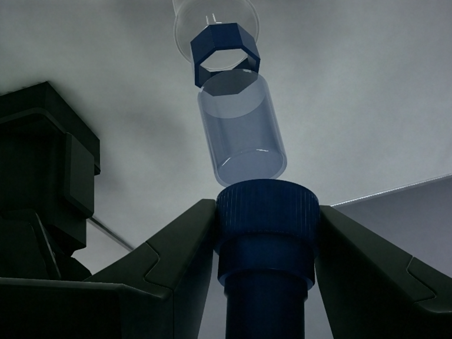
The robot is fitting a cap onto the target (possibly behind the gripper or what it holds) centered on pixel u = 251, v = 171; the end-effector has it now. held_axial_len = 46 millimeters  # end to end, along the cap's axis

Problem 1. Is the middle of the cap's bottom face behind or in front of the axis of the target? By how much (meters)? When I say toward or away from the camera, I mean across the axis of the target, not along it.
0.0052 m behind

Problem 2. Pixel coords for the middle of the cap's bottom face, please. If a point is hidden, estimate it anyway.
(266, 204)

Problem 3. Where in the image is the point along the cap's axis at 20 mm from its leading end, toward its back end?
(265, 276)

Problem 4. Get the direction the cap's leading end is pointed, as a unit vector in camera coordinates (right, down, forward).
[0.07, -0.84, 0.53]

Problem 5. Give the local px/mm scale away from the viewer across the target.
1.9

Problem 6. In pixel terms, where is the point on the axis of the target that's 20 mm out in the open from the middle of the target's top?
(268, 238)

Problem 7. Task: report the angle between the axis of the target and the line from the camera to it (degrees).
59

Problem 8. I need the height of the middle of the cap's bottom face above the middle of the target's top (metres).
0.0081

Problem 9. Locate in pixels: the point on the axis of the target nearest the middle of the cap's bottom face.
(258, 197)

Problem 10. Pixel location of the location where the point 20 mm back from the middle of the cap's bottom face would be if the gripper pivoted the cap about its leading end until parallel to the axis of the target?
(285, 274)

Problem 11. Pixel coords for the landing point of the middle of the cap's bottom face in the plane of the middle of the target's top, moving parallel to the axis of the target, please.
(260, 179)
